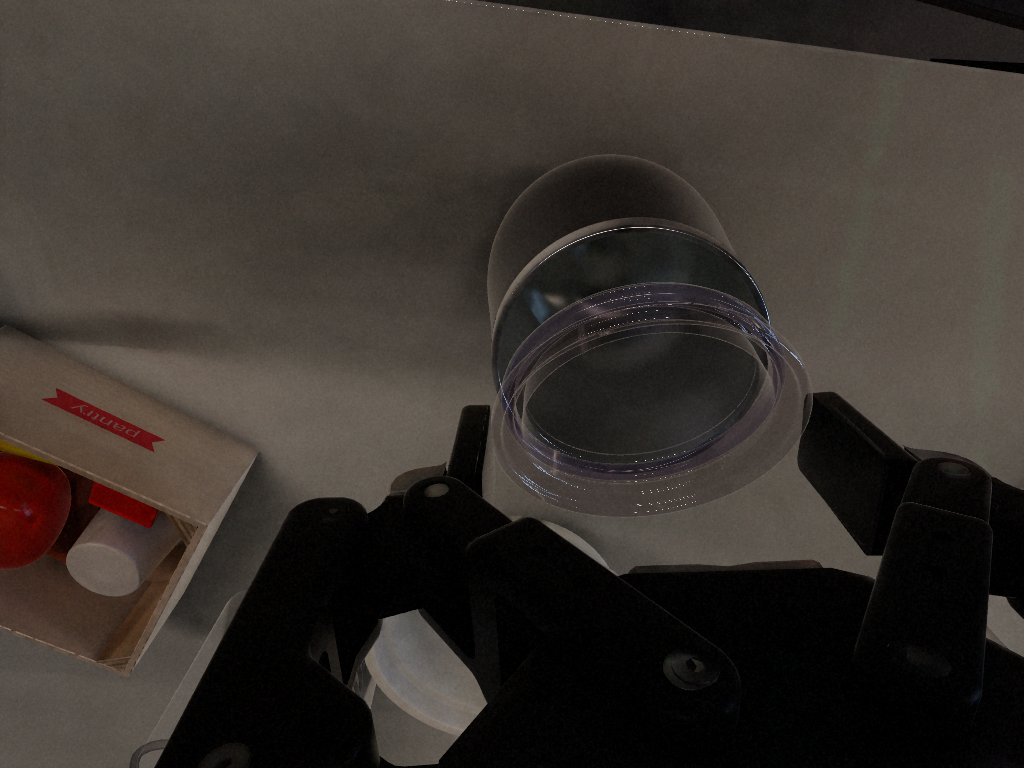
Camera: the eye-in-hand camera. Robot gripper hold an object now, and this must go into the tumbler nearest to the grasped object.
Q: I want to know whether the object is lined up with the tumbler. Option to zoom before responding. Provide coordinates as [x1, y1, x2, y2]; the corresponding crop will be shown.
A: [340, 120, 850, 630]
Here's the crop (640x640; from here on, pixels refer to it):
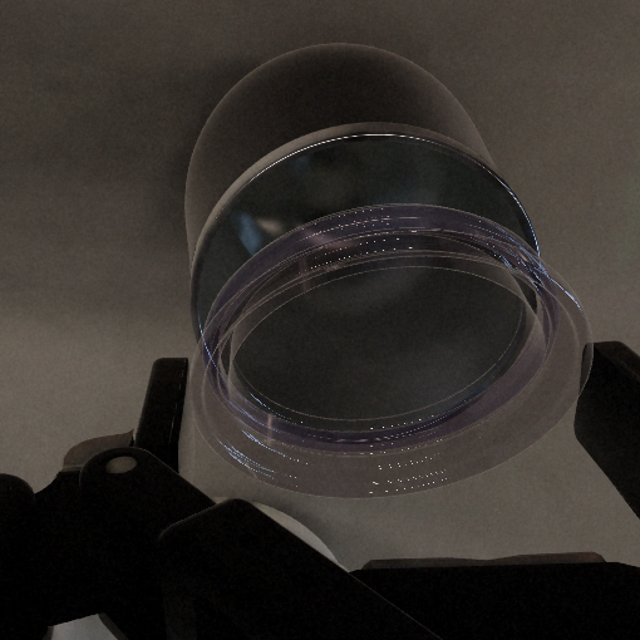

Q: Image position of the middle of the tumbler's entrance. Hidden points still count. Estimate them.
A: (363, 305)

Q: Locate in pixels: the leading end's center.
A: (373, 332)

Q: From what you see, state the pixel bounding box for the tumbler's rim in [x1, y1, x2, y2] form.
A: [197, 140, 532, 439]

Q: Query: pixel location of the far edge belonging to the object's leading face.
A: (402, 422)

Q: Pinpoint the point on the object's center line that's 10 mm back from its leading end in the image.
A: (380, 368)

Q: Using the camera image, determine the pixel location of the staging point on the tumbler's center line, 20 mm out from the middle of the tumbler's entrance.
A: (376, 349)

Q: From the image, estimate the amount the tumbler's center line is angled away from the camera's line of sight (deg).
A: 28

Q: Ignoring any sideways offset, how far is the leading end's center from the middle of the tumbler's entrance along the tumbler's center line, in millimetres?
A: 12 mm

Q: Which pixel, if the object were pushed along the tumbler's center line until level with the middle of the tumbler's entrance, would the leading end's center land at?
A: (365, 305)

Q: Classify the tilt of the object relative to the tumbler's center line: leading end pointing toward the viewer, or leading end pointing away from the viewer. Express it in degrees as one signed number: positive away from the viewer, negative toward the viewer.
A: -18

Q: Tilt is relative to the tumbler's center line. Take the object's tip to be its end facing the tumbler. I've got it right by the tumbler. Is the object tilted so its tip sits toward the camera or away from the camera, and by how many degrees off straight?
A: Tip toward the camera, 18°

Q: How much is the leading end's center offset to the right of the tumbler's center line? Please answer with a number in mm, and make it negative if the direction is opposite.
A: 0

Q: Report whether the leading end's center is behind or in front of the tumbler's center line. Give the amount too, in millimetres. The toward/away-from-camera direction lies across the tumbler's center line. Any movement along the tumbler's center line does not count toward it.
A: 0 mm
